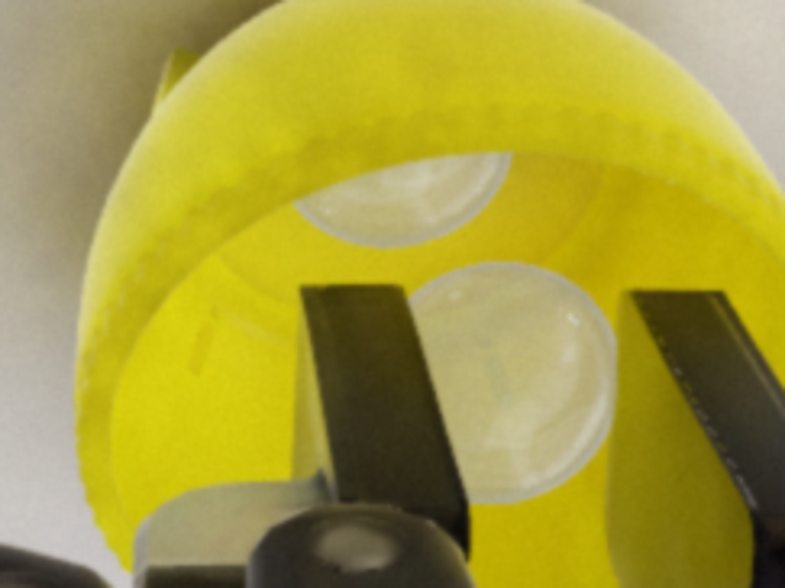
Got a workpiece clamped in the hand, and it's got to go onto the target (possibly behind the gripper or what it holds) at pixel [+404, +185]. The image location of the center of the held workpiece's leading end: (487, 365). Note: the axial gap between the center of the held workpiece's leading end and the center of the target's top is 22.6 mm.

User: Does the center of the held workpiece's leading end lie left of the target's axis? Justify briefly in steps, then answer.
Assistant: Leading end at (487, 365), target at (404, 185)
Gap along the axis ≈ 22.6 mm
Pushed straight on, it lands at (438, 178)
Its miss has a component of 34.4 px right
Scale that way ≈ 12.2 px/mm
Offset = 34.4 / 12.2 = 2.8 mm
Answer: no
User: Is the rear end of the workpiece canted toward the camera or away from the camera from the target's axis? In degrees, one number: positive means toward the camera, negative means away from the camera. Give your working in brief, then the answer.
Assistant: Leading end at (487, 365)
10 mm back along its center line: (509, 445)
If it were straight, that would be at (512, 461)
The difference has a component of 15.7 px toward the camera
At about 9.9 px/mm, that's 15.7 / 9.9 = 1.6 mm
Its rear end leans asin(1.6 / 10) = 9° that way, so its leading end points away from the camera
Answer: 9
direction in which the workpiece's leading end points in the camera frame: [-0.02, -0.45, 0.89]
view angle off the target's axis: 40°
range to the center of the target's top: 19.4 cm
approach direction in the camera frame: [-0.06, -0.58, 0.81]
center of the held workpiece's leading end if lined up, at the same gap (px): (449, 373)
